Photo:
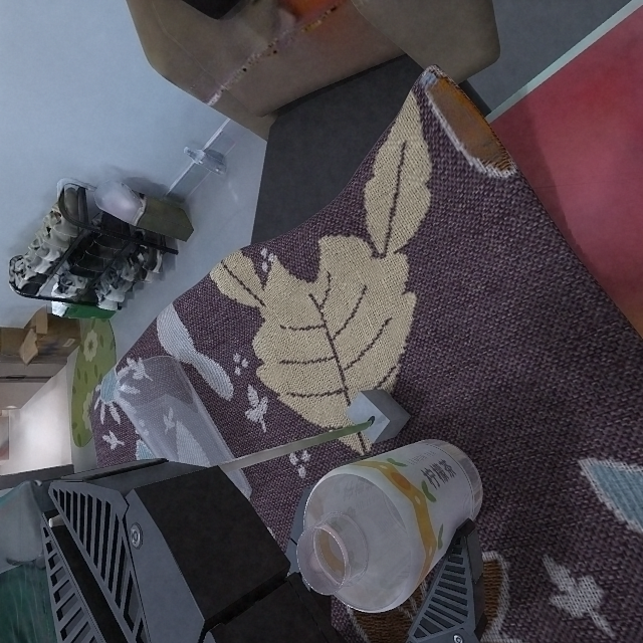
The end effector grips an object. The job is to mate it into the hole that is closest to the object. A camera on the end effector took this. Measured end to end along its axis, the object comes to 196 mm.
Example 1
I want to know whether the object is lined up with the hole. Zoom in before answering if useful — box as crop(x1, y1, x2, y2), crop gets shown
crop(310, 350, 420, 460)
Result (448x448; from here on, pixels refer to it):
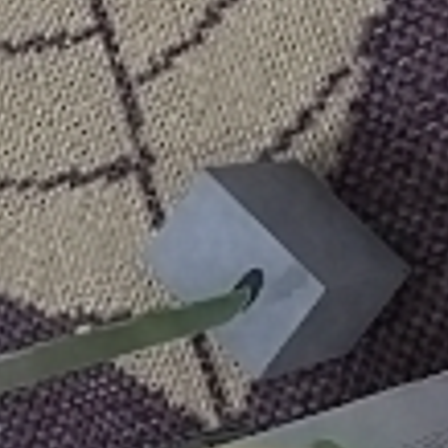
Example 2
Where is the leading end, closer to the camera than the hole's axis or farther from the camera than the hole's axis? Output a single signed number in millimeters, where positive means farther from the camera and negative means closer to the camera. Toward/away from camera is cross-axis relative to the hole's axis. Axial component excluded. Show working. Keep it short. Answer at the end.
Leading end at (237, 306), hole at (245, 292)
Gap along the axis ≈ 9.3 mm
Pushed straight in, it lands at (262, 300)
Its miss has a component of 14.4 px closer to the camera
Scale that way ≈ 4.77 px/mm
Offset = 14.4 / 4.77 = 3.0 mm
=> -3.0
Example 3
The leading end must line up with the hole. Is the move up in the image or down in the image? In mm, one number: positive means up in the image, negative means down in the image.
2.1
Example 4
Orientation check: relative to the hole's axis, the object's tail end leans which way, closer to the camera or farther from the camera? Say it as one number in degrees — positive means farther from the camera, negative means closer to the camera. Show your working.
If it were straight, the object would be seen about 30° from end-on
It's seen about 30° from end-on
Its tail end leans 30 - 30 = 0°
=> 0
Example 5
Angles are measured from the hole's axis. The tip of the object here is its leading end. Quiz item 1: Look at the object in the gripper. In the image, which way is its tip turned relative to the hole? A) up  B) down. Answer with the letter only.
A
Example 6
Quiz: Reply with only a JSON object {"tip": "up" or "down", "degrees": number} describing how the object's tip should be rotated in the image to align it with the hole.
{"tip": "down", "degrees": 2}
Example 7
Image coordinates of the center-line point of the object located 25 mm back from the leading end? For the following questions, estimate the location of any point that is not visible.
(164, 328)
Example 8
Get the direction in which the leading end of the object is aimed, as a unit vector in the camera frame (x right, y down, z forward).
[0.58, 0.08, 0.81]
